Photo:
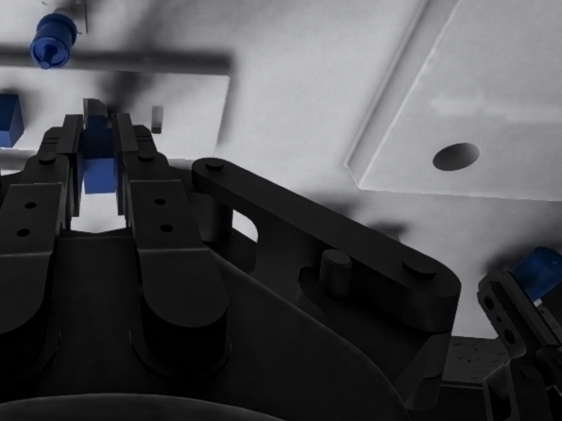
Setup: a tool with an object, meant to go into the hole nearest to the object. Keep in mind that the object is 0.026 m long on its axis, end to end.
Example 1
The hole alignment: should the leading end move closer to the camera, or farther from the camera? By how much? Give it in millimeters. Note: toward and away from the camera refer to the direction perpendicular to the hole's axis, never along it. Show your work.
Leading end at (98, 128), hole at (94, 115)
Gap along the axis ≈ 2.4 mm
Pushed straight in, it lands at (99, 124)
Its miss has a component of 8.6 px farther from the camera
Scale that way ≈ 1.65 px/mm
Offset = 8.6 / 1.65 = 5.2 mm
Final answer: Closer, 5.2 mm
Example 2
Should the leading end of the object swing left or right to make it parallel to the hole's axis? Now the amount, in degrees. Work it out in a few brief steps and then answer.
Leading end at (98, 128)
20 mm back along its center line: (98, 165)
If it were straight, that would be at (92, 164)
The difference has a component of 6.0 px right
At about 2.51 px/mm, that's 6.0 / 2.51 = 2.4 mm
Its back end leans asin(2.4 / 20) = 7° that way, so its leading end points left
Final answer: Right, 7 degrees
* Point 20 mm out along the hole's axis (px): (89, 150)
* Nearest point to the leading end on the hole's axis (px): (94, 119)
